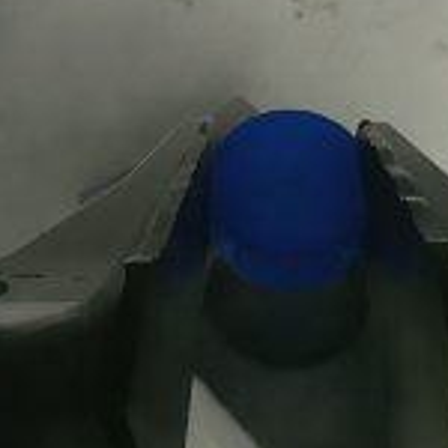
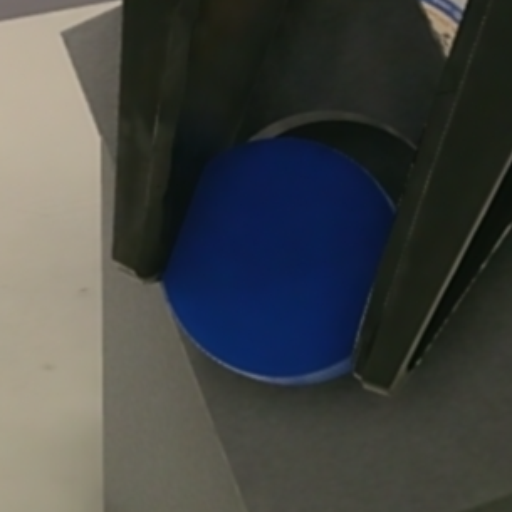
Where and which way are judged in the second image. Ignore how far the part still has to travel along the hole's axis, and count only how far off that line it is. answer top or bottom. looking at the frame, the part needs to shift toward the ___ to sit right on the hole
top
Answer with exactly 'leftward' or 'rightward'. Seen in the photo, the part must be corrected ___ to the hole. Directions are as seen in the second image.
rightward
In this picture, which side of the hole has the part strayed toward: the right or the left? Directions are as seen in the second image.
It has strayed toward the left.
